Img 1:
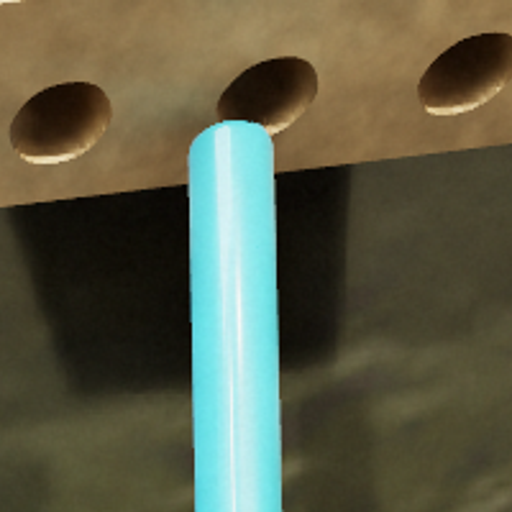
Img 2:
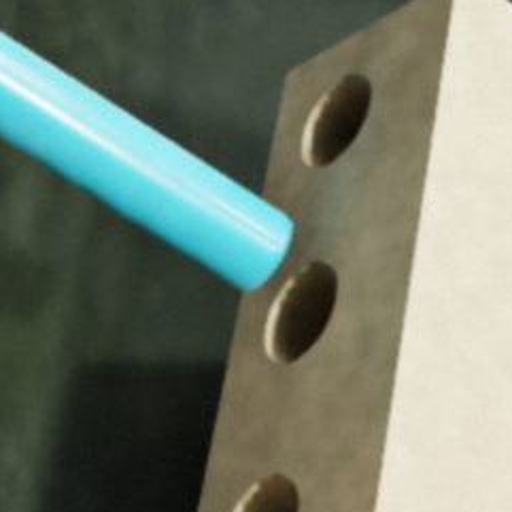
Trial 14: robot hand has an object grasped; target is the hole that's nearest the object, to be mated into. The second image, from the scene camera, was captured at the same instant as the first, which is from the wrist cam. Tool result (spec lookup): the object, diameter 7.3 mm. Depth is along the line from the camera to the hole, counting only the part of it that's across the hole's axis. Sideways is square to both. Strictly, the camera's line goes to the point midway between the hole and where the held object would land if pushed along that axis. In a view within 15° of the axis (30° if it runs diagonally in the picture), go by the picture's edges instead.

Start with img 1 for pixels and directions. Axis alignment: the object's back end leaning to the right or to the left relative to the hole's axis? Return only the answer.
Left
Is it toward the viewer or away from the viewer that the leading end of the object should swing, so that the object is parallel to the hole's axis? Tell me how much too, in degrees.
3° away
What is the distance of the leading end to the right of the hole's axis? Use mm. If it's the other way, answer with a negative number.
-3.8
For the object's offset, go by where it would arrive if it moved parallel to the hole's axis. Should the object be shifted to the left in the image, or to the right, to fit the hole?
It should be shifted to the right.
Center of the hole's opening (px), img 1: [267, 98]
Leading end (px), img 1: [230, 140]
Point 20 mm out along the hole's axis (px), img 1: [320, 299]
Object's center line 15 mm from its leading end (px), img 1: [234, 307]
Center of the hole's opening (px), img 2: [300, 312]
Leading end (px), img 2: [271, 259]
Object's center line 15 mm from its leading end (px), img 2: [116, 159]
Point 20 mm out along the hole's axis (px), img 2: [94, 201]
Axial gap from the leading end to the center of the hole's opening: 2.9 mm
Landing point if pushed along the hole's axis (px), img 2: [300, 274]
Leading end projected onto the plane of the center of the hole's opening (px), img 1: [223, 112]
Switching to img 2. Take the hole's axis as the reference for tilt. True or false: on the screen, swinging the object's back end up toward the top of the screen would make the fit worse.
True
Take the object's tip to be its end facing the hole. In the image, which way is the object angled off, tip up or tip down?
Tip down
